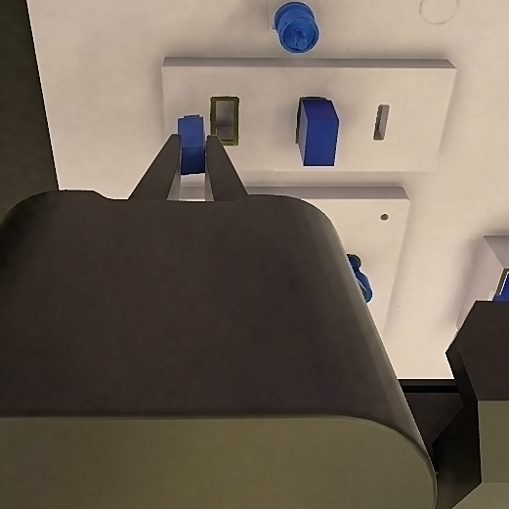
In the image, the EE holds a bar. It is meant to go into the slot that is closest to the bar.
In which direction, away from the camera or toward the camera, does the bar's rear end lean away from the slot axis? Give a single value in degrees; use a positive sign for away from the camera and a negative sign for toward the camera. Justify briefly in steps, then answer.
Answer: Leading end at (194, 137)
20 mm back along its center line: (192, 153)
If it were straight, that would be at (190, 169)
The difference has a component of 13.8 px toward the camera
At about 2.3 px/mm, that's 13.8 / 2.3 = 6.0 mm
Its rear end leans asin(6.0 / 20) = 17° that way, so its leading end points away from the camera
=> -17
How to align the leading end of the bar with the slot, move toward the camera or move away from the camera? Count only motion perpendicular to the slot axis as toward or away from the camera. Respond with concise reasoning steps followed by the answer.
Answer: Leading end at (194, 137), slot at (224, 121)
Gap along the axis ≈ 8.8 mm
Pushed straight in, it lands at (195, 124)
Its miss has a component of 5.0 px away from the camera
Scale that way ≈ 2.08 px/mm
Offset = 5.0 / 2.08 = 2.4 mm
=> toward
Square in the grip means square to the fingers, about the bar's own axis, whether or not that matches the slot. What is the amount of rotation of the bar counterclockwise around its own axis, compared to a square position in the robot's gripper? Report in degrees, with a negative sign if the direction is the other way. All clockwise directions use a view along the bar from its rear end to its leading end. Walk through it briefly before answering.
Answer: Across its leading end, its midline runs from (186, 138) to (202, 136)
Square in the fingers, that would run from (185, 136) to (202, 137)
So it's rolled about 8° counterclockwise
=> 8
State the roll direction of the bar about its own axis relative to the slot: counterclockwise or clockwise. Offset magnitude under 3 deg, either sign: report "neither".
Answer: counterclockwise
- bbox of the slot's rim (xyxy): [215, 100, 234, 141]
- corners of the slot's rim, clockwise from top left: (215, 100), (234, 100), (233, 141), (215, 141)
